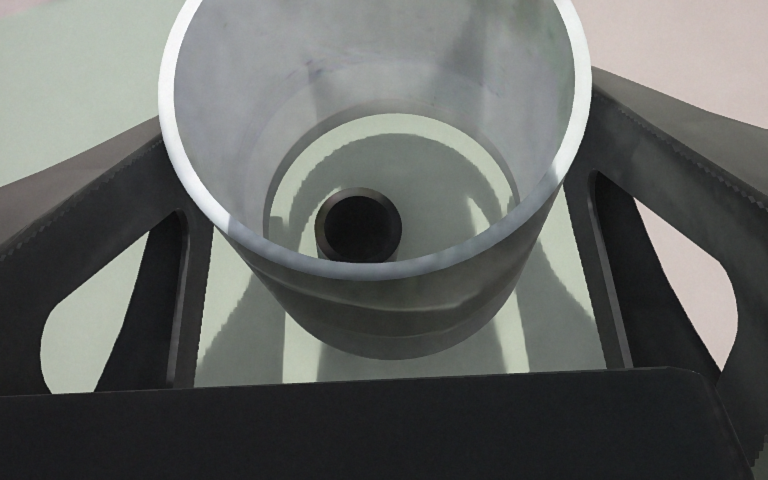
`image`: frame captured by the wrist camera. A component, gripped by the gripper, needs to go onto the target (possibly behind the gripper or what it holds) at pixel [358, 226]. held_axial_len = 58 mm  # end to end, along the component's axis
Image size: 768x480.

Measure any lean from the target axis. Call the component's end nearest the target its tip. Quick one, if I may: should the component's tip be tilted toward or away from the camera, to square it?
Toward
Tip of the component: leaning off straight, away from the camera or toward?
Away
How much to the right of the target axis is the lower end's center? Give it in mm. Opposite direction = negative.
7
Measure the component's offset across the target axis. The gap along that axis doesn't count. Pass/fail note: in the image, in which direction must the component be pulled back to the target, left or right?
Left
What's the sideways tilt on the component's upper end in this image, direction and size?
Left, 5.6°
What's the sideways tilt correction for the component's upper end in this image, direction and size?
Right, 5.6°
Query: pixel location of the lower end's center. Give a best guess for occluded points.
[392, 225]
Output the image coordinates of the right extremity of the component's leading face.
[528, 233]
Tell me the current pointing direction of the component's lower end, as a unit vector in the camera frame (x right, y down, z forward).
[0.06, 0.31, 0.95]
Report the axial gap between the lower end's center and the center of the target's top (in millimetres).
3
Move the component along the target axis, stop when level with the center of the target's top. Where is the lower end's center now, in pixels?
[391, 231]
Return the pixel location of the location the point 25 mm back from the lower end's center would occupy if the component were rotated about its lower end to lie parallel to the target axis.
[400, 173]
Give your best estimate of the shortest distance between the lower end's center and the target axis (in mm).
7
